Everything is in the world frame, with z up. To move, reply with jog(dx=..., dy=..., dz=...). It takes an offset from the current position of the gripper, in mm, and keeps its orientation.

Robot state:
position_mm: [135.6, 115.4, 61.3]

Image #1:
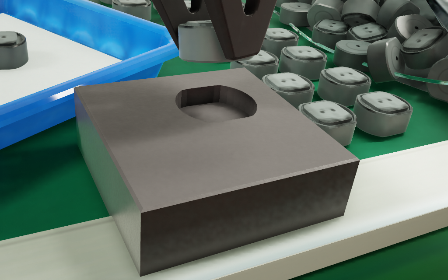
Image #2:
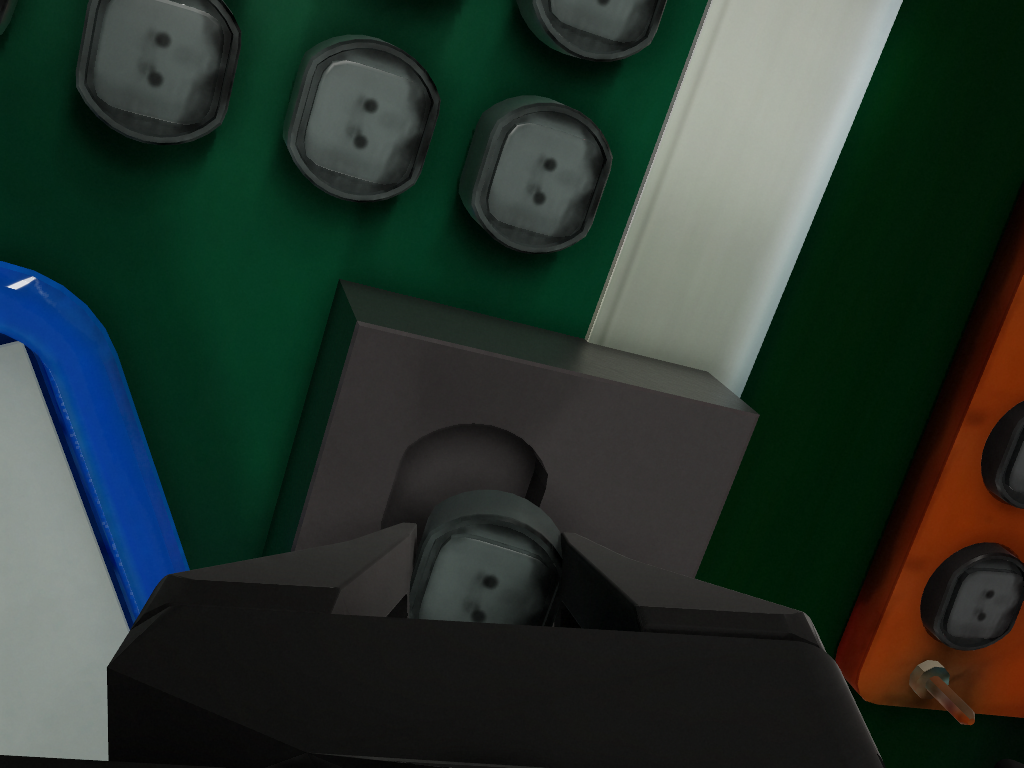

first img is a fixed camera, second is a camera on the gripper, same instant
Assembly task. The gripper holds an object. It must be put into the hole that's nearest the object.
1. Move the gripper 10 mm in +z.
jog(dx=0.0, dy=0.0, dz=10.0)
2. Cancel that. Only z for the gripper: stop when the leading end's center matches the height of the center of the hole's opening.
jog(dx=0.0, dy=0.0, dz=-18.8)
